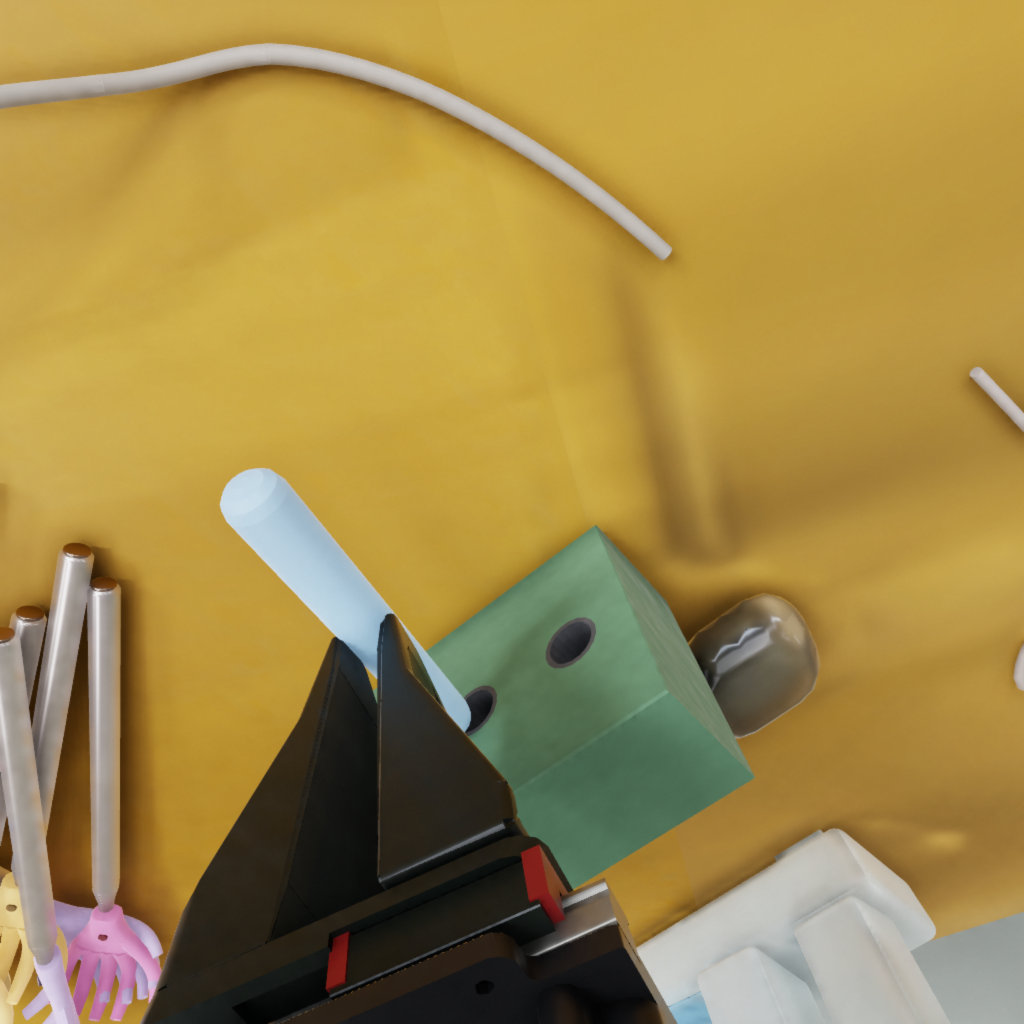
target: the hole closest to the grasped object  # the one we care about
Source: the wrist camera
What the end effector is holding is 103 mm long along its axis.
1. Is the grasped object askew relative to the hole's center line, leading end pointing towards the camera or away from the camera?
away
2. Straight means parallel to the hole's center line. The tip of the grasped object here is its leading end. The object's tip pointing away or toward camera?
away
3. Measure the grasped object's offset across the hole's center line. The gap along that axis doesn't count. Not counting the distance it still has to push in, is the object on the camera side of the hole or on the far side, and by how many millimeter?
On the camera side, 3 mm.
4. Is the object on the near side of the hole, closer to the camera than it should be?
Yes
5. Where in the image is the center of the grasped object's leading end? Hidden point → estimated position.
(452, 722)
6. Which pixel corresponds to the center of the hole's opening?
(473, 710)
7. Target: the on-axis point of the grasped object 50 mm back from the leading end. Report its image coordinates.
(370, 630)
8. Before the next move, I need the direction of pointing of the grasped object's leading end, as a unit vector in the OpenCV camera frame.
[0.33, 0.63, 0.71]
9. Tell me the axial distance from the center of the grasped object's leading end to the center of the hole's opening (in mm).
5 mm
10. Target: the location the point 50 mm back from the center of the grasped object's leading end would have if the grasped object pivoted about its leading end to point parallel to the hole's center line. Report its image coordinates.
(321, 621)
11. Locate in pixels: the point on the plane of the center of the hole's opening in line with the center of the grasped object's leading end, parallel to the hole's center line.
(464, 731)
